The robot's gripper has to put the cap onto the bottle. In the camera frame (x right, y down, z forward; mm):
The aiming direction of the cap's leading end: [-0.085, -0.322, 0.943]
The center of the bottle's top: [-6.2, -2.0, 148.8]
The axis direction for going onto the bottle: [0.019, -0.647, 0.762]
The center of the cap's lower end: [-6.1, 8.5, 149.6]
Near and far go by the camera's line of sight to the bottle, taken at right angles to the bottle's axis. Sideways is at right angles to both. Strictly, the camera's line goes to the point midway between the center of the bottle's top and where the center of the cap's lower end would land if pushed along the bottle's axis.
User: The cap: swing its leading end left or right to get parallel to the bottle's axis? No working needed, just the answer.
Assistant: right

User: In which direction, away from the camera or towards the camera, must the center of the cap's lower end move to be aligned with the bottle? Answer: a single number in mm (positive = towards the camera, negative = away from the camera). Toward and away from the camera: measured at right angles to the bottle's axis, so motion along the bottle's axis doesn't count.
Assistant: 8.5

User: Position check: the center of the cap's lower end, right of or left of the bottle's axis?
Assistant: right

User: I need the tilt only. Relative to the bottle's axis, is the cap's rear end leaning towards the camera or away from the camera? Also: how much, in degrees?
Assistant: towards, 22 degrees
